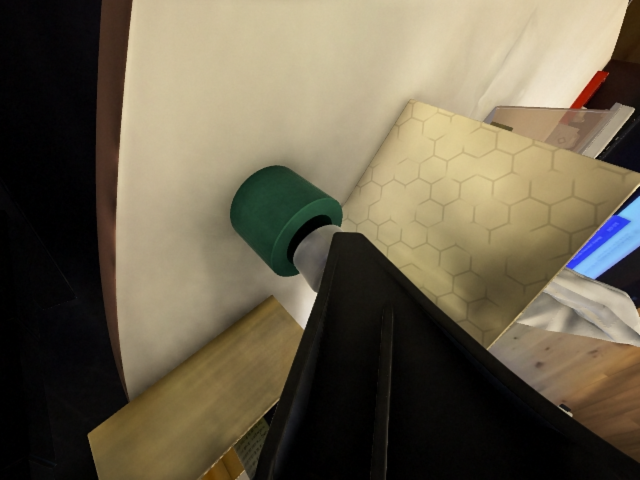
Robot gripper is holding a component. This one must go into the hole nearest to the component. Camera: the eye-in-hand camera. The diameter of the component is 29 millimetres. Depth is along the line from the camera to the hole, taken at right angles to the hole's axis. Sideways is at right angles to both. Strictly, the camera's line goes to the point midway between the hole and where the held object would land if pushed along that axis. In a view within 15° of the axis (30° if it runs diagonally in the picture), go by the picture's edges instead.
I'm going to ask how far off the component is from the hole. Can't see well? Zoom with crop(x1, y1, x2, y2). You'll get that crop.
crop(270, 170, 380, 280)
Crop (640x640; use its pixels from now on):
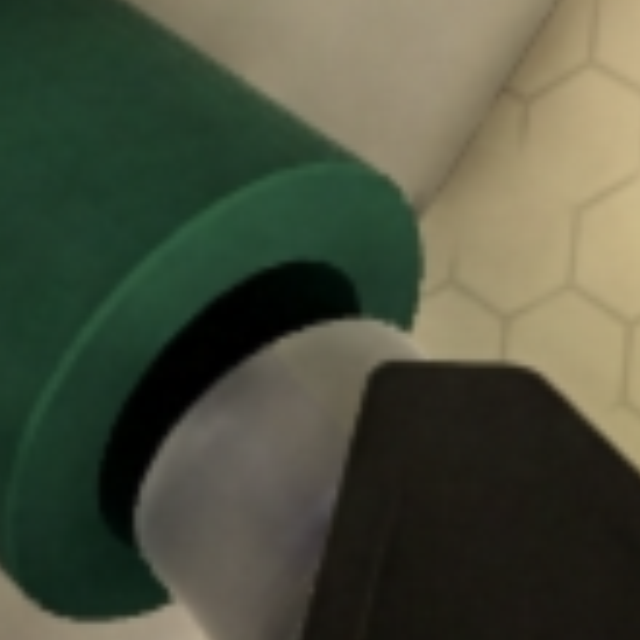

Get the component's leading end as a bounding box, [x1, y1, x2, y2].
[132, 315, 417, 576]

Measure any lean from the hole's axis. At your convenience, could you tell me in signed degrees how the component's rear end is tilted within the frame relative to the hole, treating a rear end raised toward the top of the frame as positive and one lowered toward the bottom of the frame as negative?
-8°

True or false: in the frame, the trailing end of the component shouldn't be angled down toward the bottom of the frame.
True

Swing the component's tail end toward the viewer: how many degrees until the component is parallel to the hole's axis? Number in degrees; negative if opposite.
-5

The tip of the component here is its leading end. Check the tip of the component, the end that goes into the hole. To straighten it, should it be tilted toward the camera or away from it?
Toward the camera

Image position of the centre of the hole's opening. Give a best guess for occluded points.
[236, 410]

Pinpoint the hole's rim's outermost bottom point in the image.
[123, 543]

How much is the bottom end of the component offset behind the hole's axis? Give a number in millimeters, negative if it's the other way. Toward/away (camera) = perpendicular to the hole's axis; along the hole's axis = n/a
+2.0

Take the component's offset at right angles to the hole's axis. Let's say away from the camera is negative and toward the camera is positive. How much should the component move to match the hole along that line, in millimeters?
+2.0 mm

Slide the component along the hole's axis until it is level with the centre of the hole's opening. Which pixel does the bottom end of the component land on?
[243, 420]

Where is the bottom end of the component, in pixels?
[281, 452]

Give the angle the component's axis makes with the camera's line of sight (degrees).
58

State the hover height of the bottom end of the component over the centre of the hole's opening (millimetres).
4.9
